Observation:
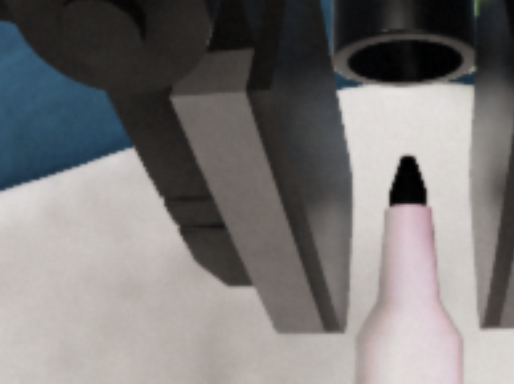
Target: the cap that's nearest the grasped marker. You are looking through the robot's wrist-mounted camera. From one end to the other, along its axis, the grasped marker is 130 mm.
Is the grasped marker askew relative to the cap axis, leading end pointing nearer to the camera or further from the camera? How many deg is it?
1° further
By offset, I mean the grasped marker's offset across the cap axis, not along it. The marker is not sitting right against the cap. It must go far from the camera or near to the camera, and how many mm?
Near to the camera, by 6.2 mm.
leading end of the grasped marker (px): (407, 156)
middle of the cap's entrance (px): (405, 63)
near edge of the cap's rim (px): (404, 39)
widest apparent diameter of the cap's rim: 115 px
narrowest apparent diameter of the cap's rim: 43 px
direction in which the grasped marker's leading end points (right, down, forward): [0.02, -0.96, 0.28]
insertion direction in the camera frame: [0.00, -0.96, 0.26]
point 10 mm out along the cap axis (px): (408, 153)
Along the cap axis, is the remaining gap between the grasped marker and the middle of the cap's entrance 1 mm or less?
no
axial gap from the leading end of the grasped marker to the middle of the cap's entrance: 8.8 mm
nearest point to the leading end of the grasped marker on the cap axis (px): (407, 142)
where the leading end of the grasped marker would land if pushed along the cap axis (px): (405, 82)
